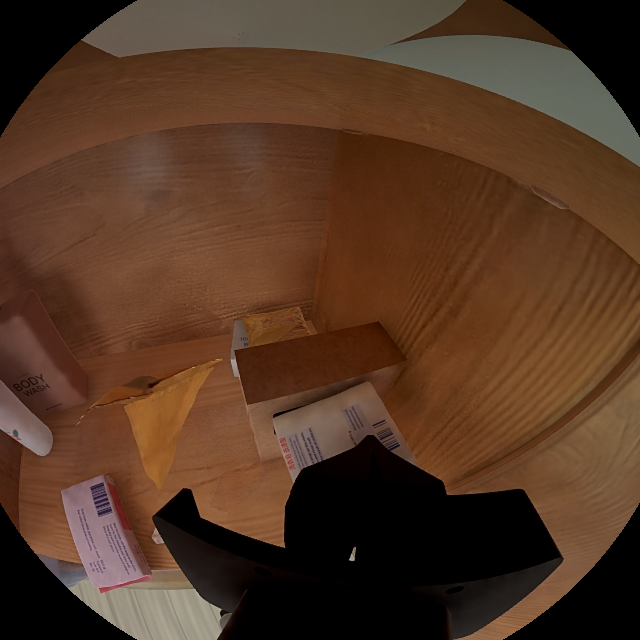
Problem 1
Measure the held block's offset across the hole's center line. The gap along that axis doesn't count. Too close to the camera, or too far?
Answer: Too close.
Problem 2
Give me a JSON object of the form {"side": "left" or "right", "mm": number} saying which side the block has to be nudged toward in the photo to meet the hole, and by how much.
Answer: {"side": "left", "mm": 2.6}
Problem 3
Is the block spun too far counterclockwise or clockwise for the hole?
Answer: Counterclockwise
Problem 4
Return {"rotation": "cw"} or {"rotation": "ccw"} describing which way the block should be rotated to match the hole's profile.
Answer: {"rotation": "cw"}
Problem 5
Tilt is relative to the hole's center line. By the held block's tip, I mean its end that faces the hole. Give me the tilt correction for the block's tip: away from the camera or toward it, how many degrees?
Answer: Toward the camera, 2.2°
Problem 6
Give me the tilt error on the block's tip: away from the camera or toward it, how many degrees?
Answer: Away from the camera, 2.2°
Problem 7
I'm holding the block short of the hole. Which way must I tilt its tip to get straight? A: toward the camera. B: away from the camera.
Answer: A
